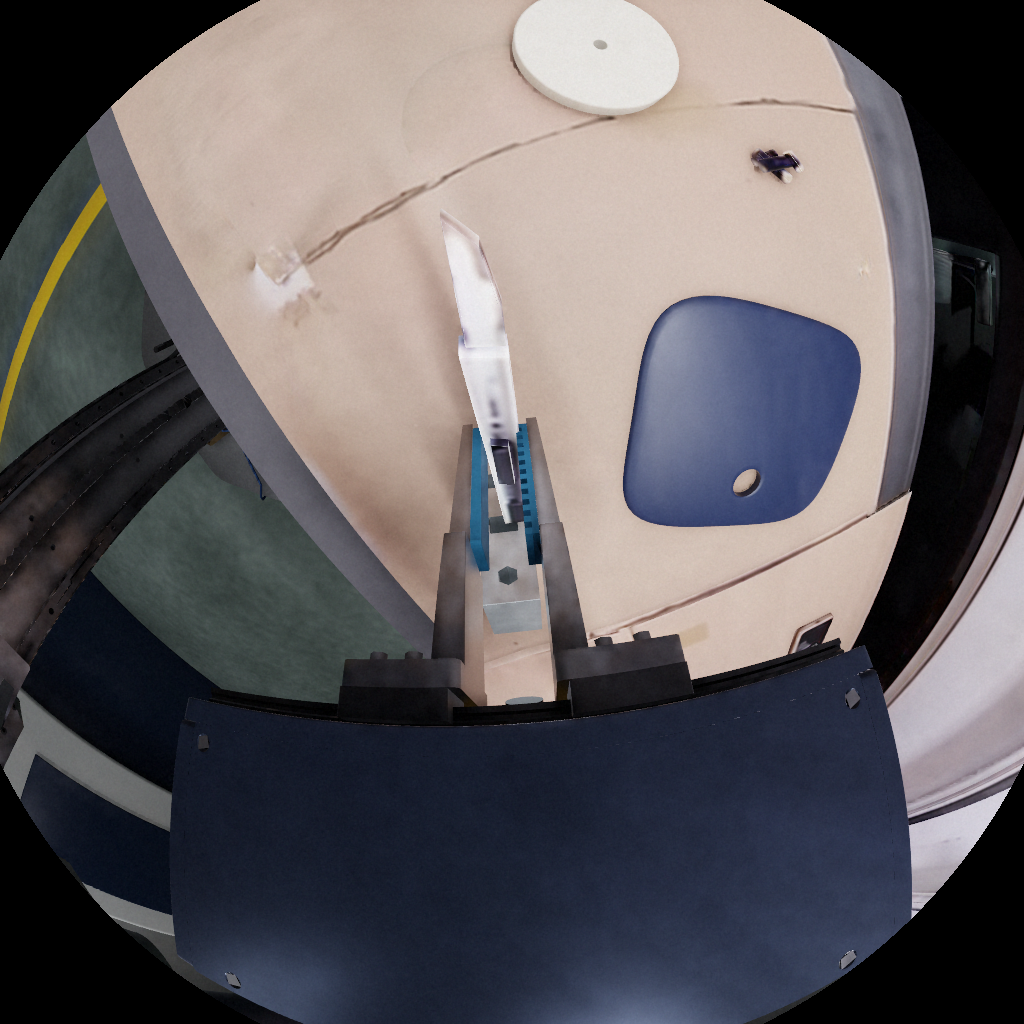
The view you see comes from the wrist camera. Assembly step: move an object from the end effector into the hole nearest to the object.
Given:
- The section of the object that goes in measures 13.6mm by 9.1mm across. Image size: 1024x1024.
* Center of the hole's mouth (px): [503, 523]
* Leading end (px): [516, 515]
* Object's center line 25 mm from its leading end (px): [513, 496]
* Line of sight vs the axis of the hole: 34.7°
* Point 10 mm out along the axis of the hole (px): [501, 513]
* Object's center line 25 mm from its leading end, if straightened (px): [512, 485]
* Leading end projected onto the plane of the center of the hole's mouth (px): [517, 521]

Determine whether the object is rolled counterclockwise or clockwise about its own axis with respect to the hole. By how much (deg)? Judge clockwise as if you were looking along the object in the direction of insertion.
1.1° clockwise

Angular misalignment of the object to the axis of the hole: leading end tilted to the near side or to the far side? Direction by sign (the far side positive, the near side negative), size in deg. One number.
+14.1

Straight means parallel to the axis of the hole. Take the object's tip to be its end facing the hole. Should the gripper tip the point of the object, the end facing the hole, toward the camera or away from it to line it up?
Toward the camera
